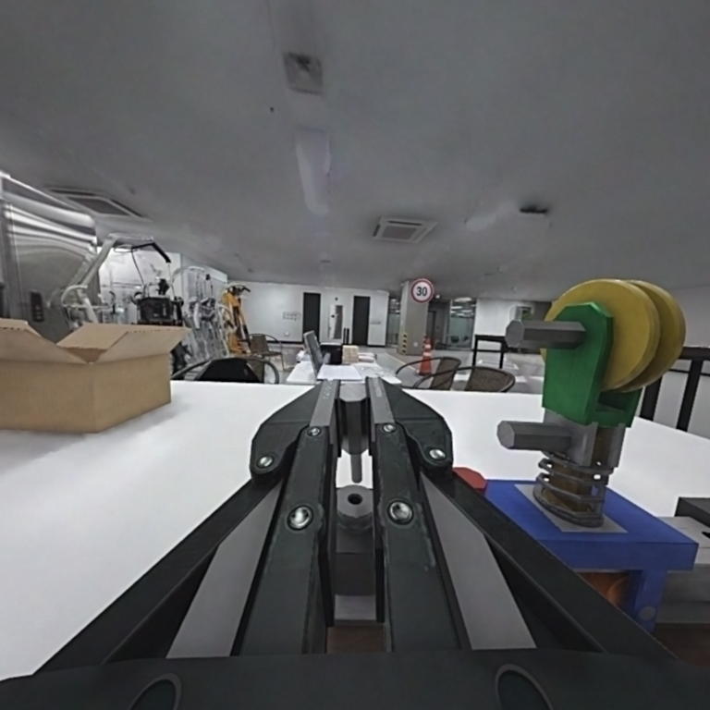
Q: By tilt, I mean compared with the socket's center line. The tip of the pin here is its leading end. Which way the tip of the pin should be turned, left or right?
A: It should be turned to the left.
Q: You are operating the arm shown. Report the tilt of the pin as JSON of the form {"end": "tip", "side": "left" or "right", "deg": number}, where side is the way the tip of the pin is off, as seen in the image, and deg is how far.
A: {"end": "tip", "side": "right", "deg": 4.0}
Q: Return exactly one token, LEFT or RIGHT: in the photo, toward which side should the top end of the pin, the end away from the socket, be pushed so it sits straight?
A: RIGHT
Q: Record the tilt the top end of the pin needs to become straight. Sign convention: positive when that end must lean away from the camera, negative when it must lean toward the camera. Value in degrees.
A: 18.3°
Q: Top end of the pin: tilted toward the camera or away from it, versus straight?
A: Toward
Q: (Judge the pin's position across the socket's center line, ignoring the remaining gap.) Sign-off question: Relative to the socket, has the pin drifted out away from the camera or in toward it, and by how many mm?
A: In toward the camera, 2.7 mm
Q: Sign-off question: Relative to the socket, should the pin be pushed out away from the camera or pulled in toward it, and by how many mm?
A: Out away from the camera, 2.7 mm
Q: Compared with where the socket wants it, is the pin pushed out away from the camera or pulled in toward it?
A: Pulled in
